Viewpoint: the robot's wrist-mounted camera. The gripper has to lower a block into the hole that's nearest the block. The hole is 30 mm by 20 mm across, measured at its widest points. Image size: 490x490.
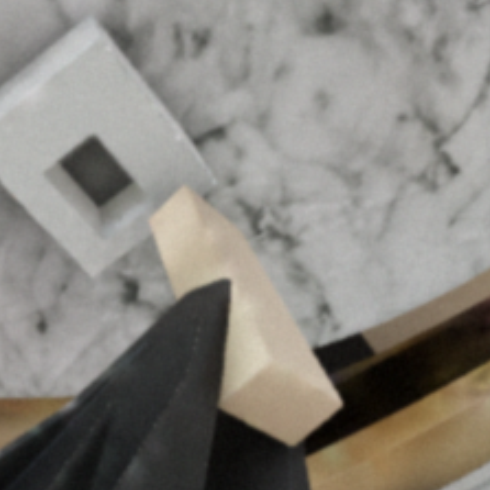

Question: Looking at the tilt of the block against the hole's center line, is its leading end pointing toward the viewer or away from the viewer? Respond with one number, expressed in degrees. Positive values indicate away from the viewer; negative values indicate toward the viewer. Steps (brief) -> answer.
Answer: Leading end at (195, 225)
50 mm back along its center line: (246, 332)
If it were straight, that would be at (240, 321)
The difference has a component of 12.7 px away from the viewer
At about 3.45 px/mm, that's 12.7 / 3.45 = 3.7 mm
Its tail end leans asin(3.7 / 50) = 4° that way, so its leading end points toward the viewer
Final answer: -4
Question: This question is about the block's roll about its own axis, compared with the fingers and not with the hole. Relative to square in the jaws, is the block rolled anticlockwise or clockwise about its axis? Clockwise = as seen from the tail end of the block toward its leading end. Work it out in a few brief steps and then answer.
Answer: Across its leading end, its midline runs from (177, 242) to (214, 207)
Square in the fingers, that would run from (175, 241) to (215, 209)
So it's rolled about 7° anticlockwise
Final answer: anticlockwise
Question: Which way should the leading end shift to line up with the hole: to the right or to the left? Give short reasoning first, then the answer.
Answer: Leading end at (195, 225), hole at (98, 189)
Gap along the axis ≈ 16.4 mm
Pushed straight in, it lands at (185, 202)
Its miss has a component of 78.0 px to the right
Scale that way ≈ 3.26 px/mm
Offset = 78.0 / 3.26 = 23.9 mm
Final answer: left
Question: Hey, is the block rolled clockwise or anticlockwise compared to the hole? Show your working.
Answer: Across its leading end, its midline runs from (177, 242) to (214, 207)
Matched to the hole, that would run from (175, 240) to (216, 210)
So it's rolled about 9° anticlockwise
Final answer: anticlockwise
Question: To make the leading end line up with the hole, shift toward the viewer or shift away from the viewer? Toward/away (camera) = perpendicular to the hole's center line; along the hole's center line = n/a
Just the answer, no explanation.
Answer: toward
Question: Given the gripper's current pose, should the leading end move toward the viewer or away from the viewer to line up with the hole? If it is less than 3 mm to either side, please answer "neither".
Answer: toward
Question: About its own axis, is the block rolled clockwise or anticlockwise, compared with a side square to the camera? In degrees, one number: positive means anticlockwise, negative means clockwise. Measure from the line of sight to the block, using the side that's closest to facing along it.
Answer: 22
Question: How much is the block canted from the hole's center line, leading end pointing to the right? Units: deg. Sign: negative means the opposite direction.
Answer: -1
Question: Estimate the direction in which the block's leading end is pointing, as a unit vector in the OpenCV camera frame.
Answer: [-0.26, -0.33, 0.91]
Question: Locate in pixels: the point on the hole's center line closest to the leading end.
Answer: (102, 211)
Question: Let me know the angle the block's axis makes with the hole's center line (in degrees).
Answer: 4°
